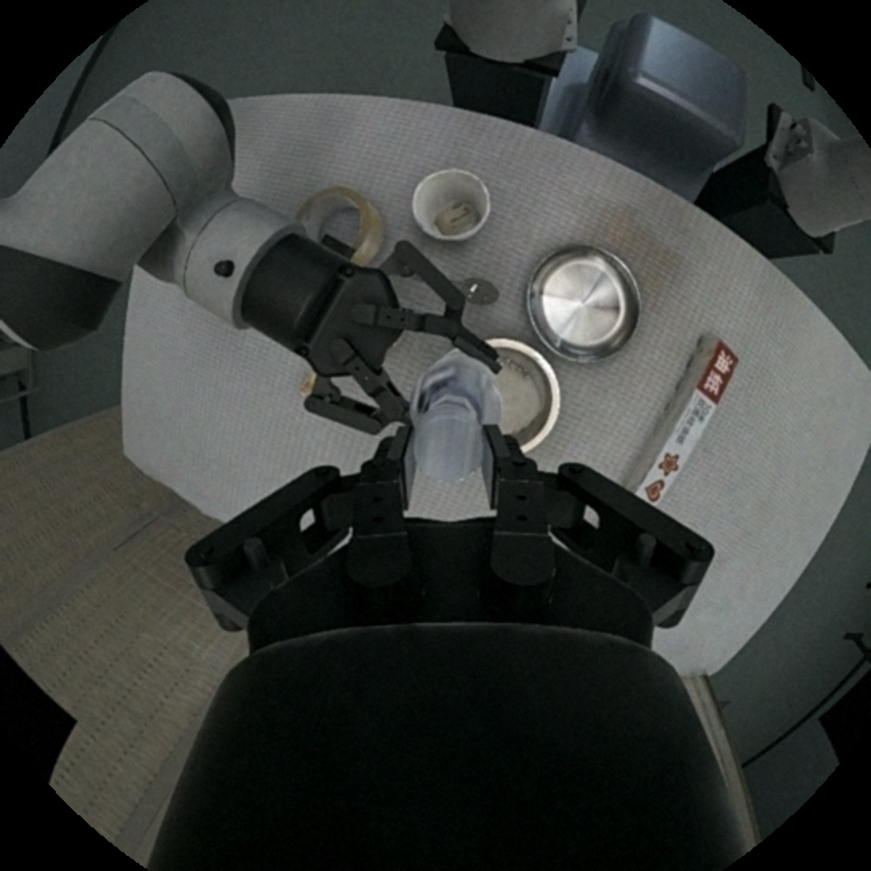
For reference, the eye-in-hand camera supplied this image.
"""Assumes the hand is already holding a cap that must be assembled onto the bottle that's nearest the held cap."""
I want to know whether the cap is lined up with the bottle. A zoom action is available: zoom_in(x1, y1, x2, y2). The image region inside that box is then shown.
zoom_in(400, 350, 540, 490)
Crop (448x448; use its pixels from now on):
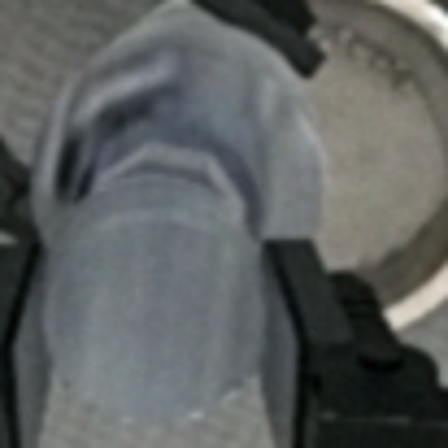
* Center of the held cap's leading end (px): (153, 279)
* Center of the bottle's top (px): (160, 240)
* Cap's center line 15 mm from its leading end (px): (154, 320)
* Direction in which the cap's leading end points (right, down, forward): [0.02, -0.36, 0.93]
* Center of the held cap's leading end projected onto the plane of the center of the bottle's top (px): (160, 256)
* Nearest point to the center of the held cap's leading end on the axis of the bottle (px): (152, 262)
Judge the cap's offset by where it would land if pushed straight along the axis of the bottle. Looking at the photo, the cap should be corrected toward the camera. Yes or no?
Yes
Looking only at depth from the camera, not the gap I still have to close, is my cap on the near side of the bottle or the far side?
It's on the far side.
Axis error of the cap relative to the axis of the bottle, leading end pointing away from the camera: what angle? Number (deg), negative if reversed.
-1
